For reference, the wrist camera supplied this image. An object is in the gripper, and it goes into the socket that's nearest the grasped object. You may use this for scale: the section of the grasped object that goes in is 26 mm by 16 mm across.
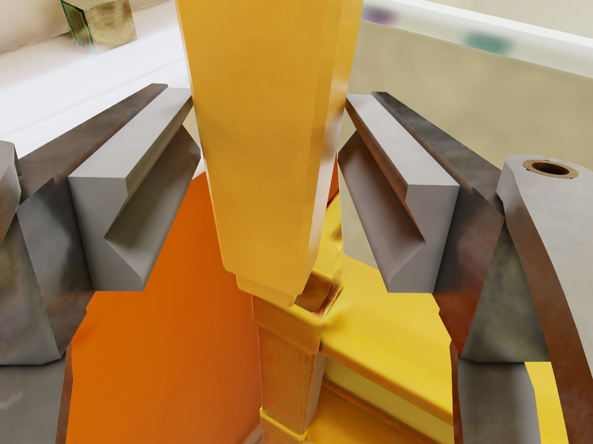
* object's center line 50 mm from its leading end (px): (270, 215)
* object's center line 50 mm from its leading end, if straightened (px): (270, 200)

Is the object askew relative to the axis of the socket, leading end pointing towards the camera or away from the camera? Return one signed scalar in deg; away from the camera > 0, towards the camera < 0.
8

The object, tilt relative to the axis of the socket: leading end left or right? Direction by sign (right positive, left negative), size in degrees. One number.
-1
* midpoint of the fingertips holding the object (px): (270, 125)
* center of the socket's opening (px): (297, 286)
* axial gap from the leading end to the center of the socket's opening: 3 mm

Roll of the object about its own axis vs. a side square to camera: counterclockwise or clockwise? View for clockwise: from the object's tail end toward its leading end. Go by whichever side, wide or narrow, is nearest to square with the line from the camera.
clockwise

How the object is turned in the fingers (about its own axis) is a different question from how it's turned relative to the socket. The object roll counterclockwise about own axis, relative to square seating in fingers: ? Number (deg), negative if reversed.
-23

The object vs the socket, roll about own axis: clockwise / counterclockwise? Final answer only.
counterclockwise

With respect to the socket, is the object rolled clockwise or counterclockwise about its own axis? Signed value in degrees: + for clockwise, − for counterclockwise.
-9
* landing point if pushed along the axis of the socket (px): (270, 286)
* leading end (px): (270, 283)
